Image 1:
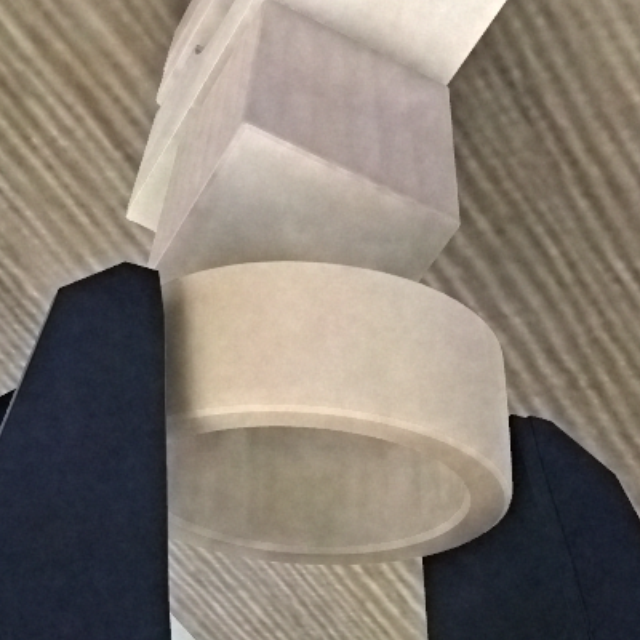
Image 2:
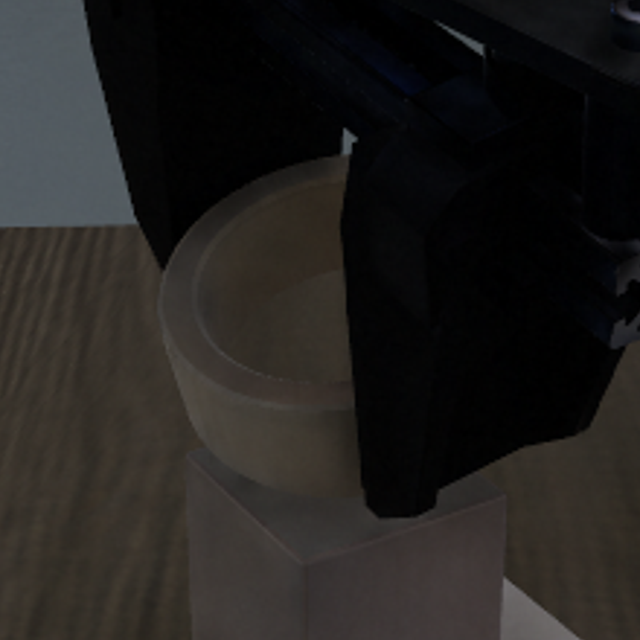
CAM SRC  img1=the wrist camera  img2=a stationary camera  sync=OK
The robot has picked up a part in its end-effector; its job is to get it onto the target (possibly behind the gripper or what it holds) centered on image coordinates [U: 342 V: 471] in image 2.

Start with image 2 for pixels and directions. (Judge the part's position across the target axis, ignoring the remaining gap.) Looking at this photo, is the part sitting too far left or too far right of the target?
It's sitting too far right.

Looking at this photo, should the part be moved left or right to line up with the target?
It should be moved left.

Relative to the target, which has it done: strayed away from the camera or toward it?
toward

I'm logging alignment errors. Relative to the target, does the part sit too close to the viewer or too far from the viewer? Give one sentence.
It sits too close to the viewer.

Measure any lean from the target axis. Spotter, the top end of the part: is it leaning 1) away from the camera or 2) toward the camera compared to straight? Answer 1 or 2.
2

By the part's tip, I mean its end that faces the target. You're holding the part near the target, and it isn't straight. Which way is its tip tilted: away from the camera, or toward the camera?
away

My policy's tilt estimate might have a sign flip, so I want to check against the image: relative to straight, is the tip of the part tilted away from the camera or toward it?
The tip is tilted away from the camera.

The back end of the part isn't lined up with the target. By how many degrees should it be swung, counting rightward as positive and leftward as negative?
+9°

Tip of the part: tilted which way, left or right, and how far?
9° to the right
